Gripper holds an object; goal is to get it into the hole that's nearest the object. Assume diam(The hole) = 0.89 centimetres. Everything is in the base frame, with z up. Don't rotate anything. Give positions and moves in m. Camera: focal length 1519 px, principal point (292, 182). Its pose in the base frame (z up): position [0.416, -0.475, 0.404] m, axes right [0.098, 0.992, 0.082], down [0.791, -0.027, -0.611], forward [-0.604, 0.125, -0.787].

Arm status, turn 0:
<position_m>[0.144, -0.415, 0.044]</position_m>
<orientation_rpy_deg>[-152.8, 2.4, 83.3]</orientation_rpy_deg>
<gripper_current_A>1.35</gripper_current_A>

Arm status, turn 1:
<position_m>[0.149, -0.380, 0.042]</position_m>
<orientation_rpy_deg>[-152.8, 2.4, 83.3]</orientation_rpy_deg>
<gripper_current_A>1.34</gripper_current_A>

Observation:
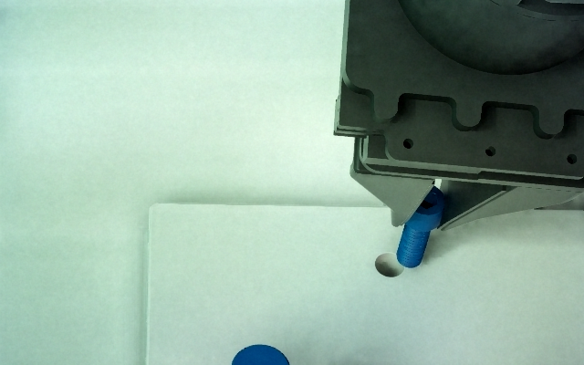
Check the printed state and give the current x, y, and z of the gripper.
[0.149, -0.380, 0.042]

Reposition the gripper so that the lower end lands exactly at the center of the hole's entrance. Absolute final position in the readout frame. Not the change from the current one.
[0.150, -0.386, 0.041]

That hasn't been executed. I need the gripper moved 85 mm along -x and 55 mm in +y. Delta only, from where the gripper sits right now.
[-0.085, 0.055, 0.000]

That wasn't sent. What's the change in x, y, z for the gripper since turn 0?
[0.005, 0.035, -0.002]
